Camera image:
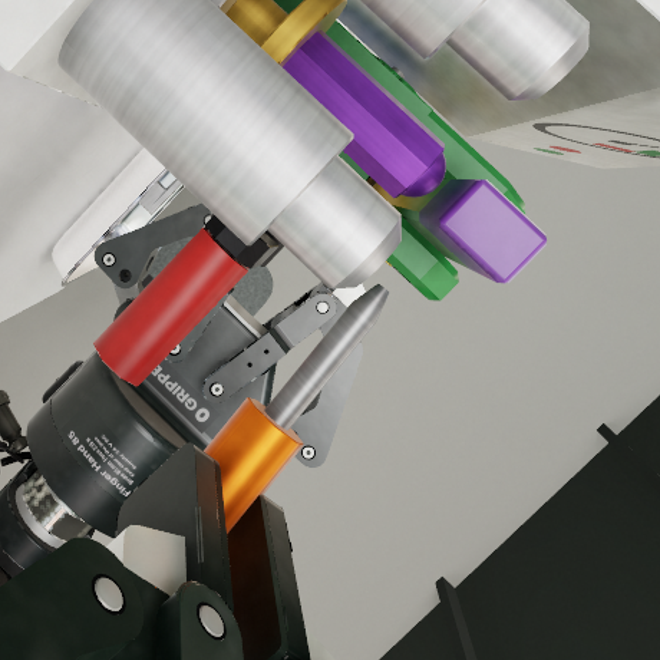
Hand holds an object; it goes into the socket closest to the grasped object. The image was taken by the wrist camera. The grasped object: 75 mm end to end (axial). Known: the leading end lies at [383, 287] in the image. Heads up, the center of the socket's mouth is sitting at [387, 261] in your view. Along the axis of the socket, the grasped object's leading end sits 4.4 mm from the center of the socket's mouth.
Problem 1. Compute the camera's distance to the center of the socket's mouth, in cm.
18.2 cm

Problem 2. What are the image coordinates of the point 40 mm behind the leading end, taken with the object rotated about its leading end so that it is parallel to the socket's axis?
[242, 433]

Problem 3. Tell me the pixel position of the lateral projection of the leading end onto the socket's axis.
[372, 277]

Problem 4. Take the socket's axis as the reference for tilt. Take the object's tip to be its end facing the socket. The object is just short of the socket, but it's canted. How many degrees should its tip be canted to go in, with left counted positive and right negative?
-5°

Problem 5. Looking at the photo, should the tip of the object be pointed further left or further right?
It should be pointed further right.

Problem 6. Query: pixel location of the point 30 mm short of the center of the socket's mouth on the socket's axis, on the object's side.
[285, 366]

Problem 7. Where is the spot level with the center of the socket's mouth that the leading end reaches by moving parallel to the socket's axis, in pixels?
[399, 271]

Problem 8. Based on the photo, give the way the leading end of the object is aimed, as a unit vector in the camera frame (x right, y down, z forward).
[0.64, -0.77, 0.03]

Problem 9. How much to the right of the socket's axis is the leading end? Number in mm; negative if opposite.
3.0

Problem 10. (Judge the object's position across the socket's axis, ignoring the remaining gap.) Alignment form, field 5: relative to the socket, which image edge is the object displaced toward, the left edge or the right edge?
Right edge

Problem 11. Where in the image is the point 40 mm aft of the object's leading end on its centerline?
[253, 448]

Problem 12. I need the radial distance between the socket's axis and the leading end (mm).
7.8 mm
